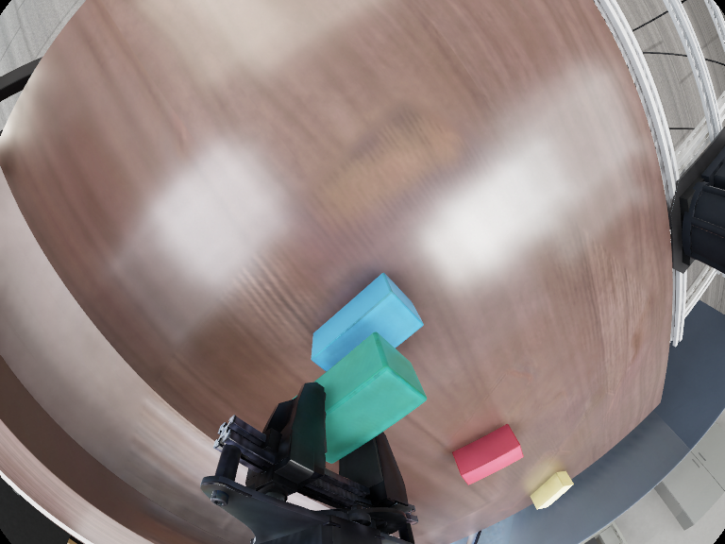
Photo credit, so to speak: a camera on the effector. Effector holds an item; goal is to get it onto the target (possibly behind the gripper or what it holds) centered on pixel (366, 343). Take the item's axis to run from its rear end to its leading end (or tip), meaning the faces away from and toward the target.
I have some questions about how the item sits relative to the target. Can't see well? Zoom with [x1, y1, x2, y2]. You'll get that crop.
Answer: [220, 230, 450, 460]
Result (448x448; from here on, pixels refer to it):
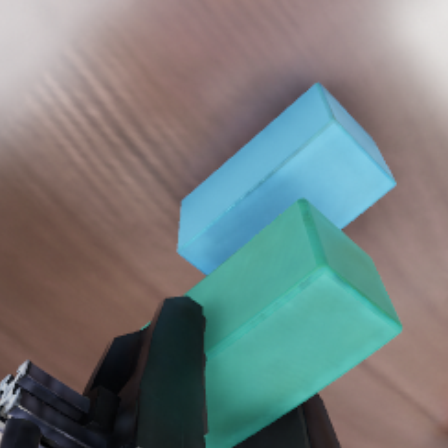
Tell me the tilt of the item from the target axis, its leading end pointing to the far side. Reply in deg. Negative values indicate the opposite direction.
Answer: 1
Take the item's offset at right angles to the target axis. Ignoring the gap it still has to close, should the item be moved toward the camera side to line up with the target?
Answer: Yes
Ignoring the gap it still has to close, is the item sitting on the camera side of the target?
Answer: No
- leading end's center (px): x=252, y=298
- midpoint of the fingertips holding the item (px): x=219, y=361
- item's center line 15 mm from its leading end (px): x=258, y=337
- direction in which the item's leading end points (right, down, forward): [-0.13, -0.33, 0.94]
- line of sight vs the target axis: 34°
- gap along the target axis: 19 mm
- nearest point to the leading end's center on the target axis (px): x=293, y=262
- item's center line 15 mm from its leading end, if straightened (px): x=255, y=337
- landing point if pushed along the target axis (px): x=248, y=255
